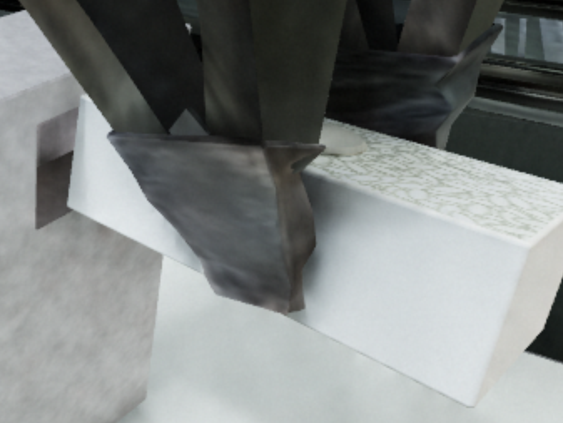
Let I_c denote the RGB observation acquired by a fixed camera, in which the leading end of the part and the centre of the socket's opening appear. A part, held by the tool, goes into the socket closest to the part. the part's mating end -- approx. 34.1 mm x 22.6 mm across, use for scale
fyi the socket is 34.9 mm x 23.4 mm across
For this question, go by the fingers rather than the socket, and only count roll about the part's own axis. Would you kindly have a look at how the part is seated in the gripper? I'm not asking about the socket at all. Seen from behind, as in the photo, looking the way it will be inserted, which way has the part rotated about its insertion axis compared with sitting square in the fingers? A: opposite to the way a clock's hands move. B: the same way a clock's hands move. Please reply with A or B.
B

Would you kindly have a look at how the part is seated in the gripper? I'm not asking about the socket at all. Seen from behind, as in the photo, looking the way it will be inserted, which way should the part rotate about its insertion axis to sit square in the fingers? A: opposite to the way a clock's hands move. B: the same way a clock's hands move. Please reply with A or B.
A

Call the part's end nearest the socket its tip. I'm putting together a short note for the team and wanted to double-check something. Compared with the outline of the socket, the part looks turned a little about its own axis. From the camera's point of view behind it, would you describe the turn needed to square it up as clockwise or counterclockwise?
Counterclockwise

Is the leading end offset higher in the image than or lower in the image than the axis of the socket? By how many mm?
4.2 mm higher

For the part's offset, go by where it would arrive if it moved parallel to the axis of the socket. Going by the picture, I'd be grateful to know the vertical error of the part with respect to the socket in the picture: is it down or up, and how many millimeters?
Up, 4.2 mm

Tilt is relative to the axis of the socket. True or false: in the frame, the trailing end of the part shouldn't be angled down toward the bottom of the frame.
False

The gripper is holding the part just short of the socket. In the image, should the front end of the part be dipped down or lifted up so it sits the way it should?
up

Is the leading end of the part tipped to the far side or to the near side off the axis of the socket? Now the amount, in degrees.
3 degrees to the far side

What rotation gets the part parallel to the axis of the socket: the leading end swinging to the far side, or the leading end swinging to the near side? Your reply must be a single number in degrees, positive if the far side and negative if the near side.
-3

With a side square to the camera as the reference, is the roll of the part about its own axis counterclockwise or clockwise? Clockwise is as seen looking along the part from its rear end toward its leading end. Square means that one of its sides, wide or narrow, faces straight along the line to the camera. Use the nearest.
counterclockwise

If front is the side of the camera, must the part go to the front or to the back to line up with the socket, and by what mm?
To the front, 6.2 mm.
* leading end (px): [129, 139]
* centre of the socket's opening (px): [99, 148]
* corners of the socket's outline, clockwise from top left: [36, 124], [160, 71], [150, 168], [35, 231]
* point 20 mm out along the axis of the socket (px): [182, 189]
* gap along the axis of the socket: 1.3 mm
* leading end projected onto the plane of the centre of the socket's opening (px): [124, 137]
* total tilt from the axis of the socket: 5 degrees
